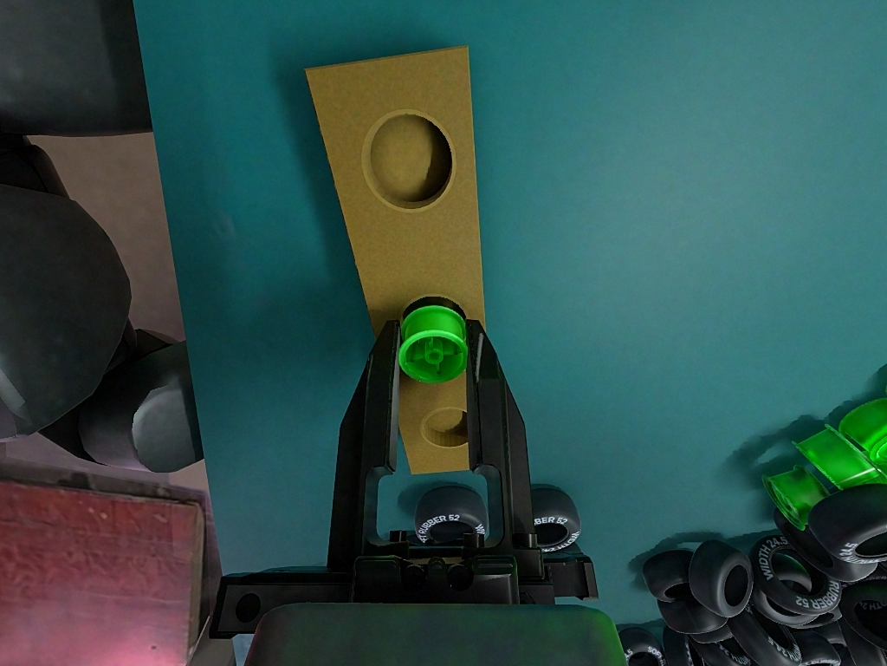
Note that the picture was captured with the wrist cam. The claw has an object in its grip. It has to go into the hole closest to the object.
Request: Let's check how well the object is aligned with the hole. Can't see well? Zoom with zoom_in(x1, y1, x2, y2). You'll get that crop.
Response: zoom_in(370, 270, 490, 390)
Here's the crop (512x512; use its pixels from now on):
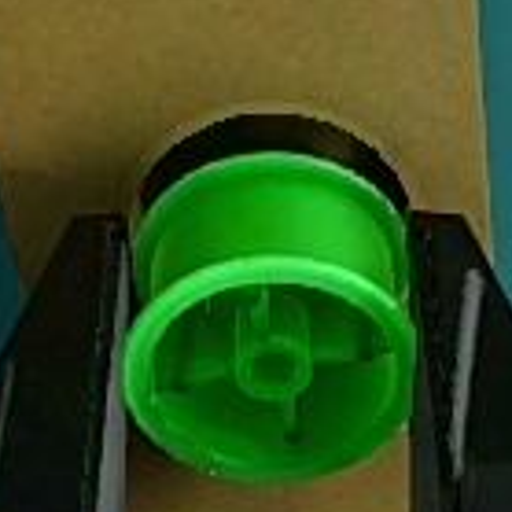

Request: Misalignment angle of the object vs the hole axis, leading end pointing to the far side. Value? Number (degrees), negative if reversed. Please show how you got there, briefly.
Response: Leading end at (272, 265)
10 mm back along its center line: (272, 334)
If it were straight, that would be at (271, 325)
The difference has a component of 8.7 px to the far side
At about 9.1 px/mm, that's 8.7 / 9.1 = 1.0 mm
Its rear end leans asin(1.0 / 10) = 6° that way, so its leading end points to the near side
Final answer: -6

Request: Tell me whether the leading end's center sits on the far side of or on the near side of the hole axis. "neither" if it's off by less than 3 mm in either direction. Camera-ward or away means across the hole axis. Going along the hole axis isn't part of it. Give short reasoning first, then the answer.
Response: Leading end at (272, 265), hole at (272, 240)
Gap along the axis ≈ 1.4 mm
Pushed straight in, it lands at (272, 257)
Its miss has a component of 16.7 px to the far side
Scale that way ≈ 8.86 px/mm
Offset = 16.7 / 8.86 = 1.9 mm
Final answer: neither

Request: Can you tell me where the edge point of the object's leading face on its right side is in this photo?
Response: (411, 266)

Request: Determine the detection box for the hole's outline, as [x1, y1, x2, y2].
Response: [129, 112, 415, 355]

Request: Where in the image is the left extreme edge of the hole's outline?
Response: (128, 237)

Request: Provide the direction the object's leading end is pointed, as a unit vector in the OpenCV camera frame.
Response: [-0.02, -0.62, 0.78]

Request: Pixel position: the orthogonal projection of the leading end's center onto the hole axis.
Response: (272, 248)

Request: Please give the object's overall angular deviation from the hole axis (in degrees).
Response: 6°
